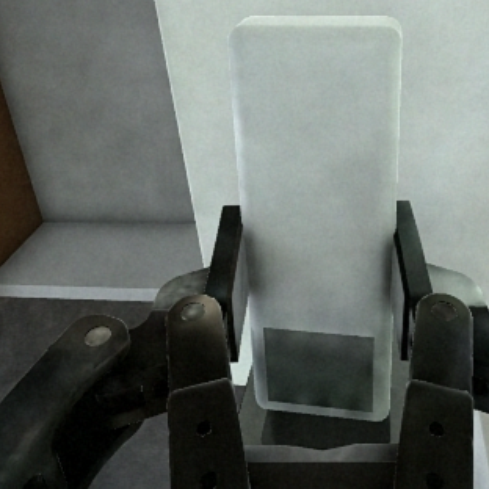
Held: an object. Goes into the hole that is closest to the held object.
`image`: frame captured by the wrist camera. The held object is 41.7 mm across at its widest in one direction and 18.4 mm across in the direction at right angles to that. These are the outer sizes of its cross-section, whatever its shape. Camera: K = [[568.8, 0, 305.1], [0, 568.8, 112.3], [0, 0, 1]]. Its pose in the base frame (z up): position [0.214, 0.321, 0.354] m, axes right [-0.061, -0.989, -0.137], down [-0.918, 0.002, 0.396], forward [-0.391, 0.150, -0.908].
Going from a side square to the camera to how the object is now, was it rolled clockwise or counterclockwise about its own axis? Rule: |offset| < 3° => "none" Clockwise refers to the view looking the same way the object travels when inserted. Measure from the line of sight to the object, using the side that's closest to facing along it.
clockwise

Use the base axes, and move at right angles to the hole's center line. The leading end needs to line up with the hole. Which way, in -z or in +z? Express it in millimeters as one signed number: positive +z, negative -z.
-1.7

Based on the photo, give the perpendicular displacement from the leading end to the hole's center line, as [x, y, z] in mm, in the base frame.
[0.0, 0.8, -1.7]

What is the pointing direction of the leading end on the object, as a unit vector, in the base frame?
[-1.00, 0.03, 0.04]

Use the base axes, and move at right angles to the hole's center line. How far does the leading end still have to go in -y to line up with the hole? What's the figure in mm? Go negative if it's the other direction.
-0.8

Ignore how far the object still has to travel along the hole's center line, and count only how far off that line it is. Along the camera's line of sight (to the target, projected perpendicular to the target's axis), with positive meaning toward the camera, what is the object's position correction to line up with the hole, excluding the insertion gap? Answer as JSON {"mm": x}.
{"mm": -1.8}

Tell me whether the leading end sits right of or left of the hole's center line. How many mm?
right, 0.4 mm

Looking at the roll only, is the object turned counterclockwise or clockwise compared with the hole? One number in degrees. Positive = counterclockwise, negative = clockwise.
-1

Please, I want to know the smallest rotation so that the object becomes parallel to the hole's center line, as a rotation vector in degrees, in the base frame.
[0, -2, 4]

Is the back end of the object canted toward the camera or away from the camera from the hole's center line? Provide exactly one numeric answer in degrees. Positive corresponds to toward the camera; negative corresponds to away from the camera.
-1

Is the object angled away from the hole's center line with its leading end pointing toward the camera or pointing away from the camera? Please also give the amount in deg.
toward, 1°

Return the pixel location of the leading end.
[323, 396]

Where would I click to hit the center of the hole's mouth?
[326, 425]

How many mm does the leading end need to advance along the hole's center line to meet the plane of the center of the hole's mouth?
15.3 mm

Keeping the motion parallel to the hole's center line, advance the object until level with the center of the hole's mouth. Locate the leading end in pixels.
[328, 430]

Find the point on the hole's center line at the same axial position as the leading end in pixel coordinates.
[321, 392]
